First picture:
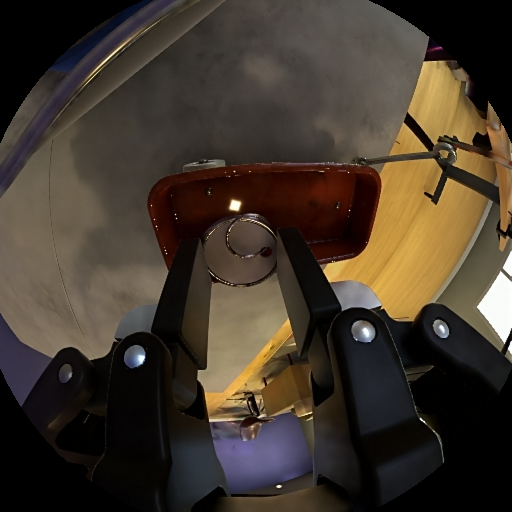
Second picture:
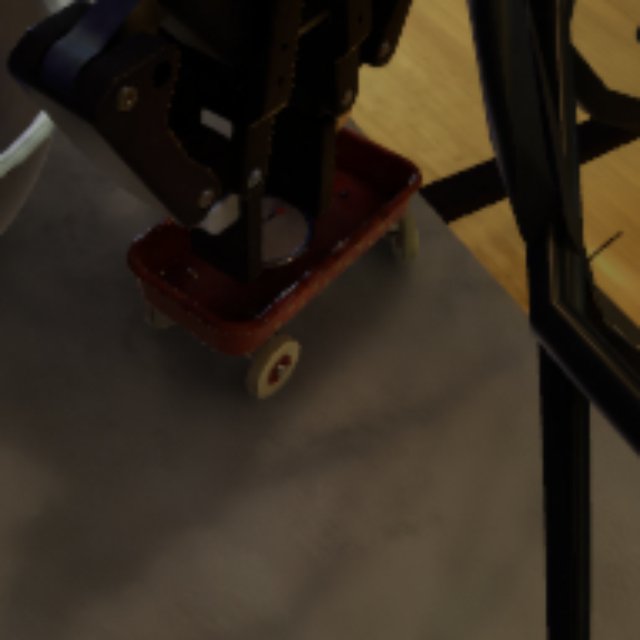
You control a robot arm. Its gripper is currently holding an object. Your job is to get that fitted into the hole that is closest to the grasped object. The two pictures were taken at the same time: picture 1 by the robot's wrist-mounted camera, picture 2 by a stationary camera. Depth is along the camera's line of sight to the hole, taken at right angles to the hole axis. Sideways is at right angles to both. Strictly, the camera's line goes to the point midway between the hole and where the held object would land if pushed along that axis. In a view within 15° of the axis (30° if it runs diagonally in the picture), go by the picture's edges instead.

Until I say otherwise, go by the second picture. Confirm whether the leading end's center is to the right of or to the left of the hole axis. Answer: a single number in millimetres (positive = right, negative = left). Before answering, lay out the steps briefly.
Leading end at (261, 231), hole at (284, 211)
Gap along the axis ≈ 6.4 mm
Pushed straight in, it lands at (260, 247)
Its miss has a component of 20.8 px left
Scale that way ≈ 3.29 px/mm
Offset = 20.8 / 3.29 = 6.3 mm
=> -6.3
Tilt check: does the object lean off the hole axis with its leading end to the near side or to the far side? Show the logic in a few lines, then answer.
If it were straight, the object would be seen about 48° from end-on
It's seen about 44° from end-on
Its rear end leans 48 - 44 = 4° to the near side, so its leading end points to the far side
=> far side
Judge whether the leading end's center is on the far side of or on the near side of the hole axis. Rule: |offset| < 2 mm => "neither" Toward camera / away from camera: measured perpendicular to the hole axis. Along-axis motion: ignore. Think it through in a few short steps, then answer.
The second picture: leading end at (261, 231), hole at (284, 211)
The first picture: leading end at (243, 251), hole at (283, 225)
Let g be the gap along the axis, d the offset away from the second picture's camera, and s the offset to the right in the second picture
s ≈ -6.3 mm
In the second picture it looks -6.4 mm out along the axis: 0.76 g + 0.65 d + 0.01 s = -6.4
In the first picture it looks -17.4 mm across the axis (right is positive): 1.0 d + 0.04 s = -17.4
Solving: g = 6.3 mm, d = -17.1 mm
=> near side
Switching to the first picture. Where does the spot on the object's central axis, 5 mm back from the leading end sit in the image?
(243, 259)
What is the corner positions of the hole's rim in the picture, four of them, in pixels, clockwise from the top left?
(148, 189), (380, 174), (362, 253), (179, 285)
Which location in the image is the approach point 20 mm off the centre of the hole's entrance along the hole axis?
(303, 253)
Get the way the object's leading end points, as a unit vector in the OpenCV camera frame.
[-0.10, -0.57, 0.82]
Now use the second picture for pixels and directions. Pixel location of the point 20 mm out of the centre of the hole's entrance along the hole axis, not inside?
(288, 160)
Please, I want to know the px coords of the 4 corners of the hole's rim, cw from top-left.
(124, 254), (318, 118), (423, 171), (239, 330)
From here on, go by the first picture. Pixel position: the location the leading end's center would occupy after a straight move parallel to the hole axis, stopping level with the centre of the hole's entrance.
(240, 242)
